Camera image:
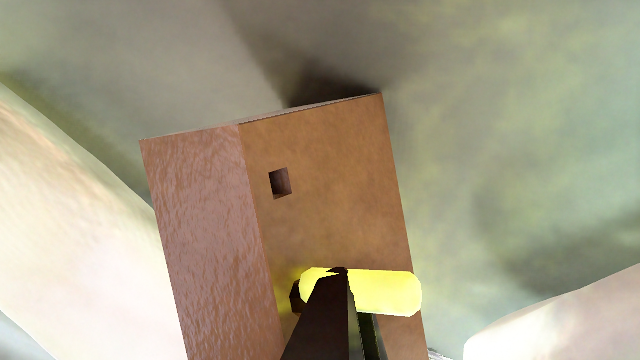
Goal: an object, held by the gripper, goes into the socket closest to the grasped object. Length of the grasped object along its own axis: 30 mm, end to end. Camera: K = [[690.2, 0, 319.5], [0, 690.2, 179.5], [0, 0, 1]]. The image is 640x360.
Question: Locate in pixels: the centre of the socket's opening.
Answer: (303, 297)

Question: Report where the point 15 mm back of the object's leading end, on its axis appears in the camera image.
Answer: (358, 290)

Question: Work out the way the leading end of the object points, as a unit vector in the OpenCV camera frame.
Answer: [-0.76, 0.05, 0.65]

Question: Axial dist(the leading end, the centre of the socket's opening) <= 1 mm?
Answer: Yes

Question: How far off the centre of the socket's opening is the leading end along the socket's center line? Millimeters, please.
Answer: 0.2 mm

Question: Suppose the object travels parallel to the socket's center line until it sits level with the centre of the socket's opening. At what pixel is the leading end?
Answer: (305, 286)

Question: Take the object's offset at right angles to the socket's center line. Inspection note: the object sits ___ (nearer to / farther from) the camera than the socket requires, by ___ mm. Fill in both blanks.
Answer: Farther from, 0.6 mm

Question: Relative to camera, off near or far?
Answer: Far
